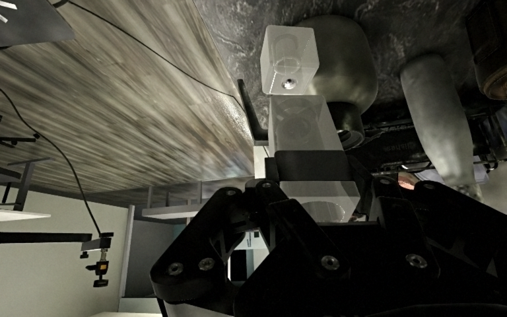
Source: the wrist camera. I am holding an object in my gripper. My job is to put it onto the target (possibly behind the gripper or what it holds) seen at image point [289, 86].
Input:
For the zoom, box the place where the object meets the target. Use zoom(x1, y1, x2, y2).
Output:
zoom(230, 70, 340, 180)
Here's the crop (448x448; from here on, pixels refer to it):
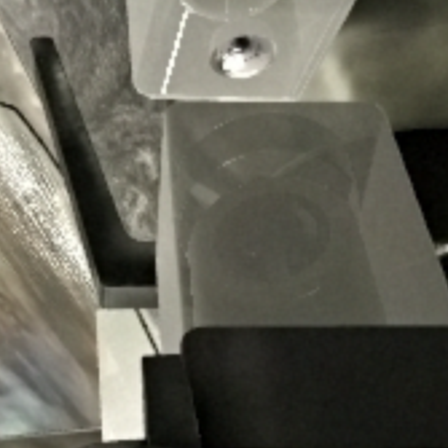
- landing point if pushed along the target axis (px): (247, 66)
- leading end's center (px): (262, 189)
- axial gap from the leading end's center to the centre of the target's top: 34 mm
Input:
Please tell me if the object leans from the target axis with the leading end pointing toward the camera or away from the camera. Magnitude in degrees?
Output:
away, 24°
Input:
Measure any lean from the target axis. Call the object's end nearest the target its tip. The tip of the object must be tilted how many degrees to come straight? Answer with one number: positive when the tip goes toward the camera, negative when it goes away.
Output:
+24°
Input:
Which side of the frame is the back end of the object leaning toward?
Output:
Right
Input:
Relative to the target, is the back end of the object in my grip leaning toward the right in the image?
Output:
Yes
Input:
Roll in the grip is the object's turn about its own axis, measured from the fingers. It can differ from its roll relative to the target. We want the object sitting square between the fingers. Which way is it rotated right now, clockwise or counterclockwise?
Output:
Right now it's rotated clockwise, by 3°.
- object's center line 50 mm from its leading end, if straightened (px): (286, 398)
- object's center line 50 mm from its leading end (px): (292, 346)
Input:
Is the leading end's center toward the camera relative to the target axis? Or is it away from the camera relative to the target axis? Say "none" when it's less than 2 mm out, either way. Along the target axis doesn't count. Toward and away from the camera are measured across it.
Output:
none
